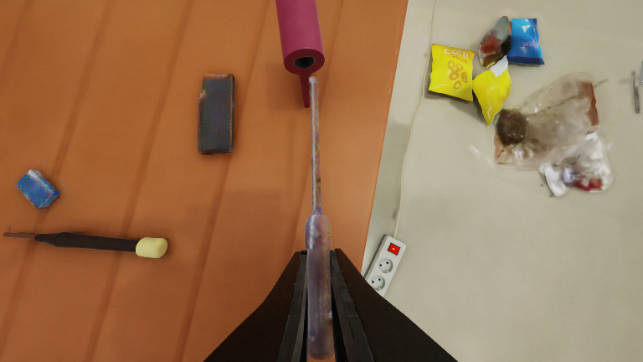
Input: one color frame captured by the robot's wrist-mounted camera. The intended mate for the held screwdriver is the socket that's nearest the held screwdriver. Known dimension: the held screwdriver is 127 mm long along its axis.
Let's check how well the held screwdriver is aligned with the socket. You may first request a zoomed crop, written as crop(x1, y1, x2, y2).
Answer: crop(260, 40, 360, 140)
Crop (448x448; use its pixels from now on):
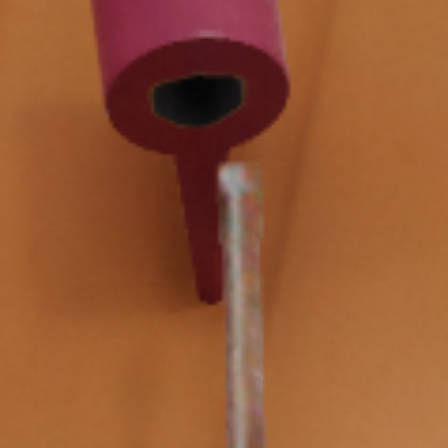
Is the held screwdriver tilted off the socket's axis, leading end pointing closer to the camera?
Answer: no
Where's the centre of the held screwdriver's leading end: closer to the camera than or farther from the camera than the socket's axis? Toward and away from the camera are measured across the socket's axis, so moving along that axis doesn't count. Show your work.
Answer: Leading end at (239, 167), socket at (198, 102)
Gap along the axis ≈ 6.8 mm
Pushed straight in, it lands at (231, 113)
Its miss has a component of 16.4 px farther from the camera
Scale that way ≈ 5.29 px/mm
Offset = 16.4 / 5.29 = 3.1 mm
So: farther
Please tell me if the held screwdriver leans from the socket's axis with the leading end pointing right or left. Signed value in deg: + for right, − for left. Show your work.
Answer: Leading end at (239, 167)
30 mm back along its center line: (245, 398)
If it were straight, that would be at (274, 412)
The difference has a component of 26.7 px left
At about 8.81 px/mm, that's 26.7 / 8.81 = 3.0 mm
Its back end leans asin(3.0 / 30) = 6° that way, so its leading end points right
So: +6
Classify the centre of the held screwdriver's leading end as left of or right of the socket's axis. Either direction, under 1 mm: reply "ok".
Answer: right
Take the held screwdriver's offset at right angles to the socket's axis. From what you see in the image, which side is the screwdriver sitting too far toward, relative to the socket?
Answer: The right
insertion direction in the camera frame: [-0.14, -0.99, 0.08]
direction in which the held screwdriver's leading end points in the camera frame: [-0.03, -0.97, 0.24]
